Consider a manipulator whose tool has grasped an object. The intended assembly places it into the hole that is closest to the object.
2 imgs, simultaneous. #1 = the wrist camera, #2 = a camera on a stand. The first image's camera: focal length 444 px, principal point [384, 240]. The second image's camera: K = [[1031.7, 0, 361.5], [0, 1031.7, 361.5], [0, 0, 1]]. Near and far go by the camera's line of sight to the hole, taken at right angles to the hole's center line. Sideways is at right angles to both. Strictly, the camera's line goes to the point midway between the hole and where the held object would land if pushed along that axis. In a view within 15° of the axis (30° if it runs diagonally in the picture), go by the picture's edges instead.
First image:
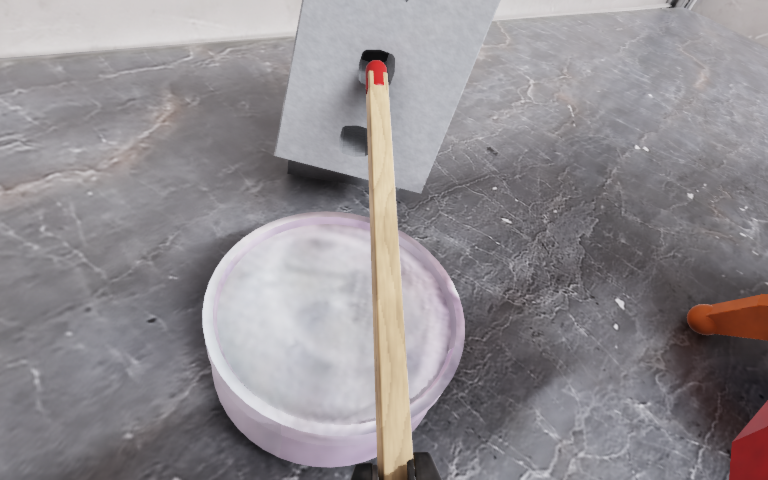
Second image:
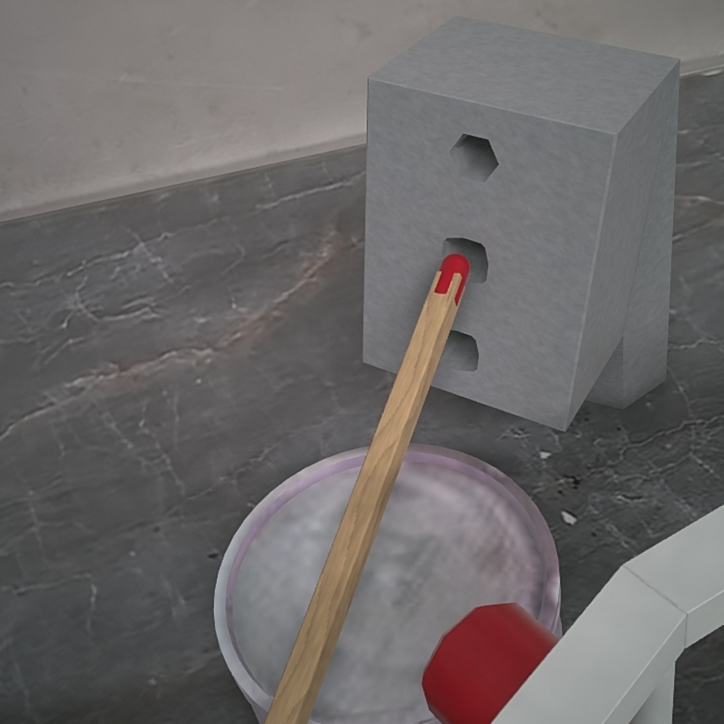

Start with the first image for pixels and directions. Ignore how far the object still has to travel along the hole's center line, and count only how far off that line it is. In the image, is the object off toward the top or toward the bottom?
Top
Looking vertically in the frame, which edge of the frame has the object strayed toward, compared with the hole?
The top edge
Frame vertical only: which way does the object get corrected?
Toward the bottom
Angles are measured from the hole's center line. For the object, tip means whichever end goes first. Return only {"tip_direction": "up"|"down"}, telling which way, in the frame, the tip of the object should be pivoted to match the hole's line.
{"tip_direction": "down"}
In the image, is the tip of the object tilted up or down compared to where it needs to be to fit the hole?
up
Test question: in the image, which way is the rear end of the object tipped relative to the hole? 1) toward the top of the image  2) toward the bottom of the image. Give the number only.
2
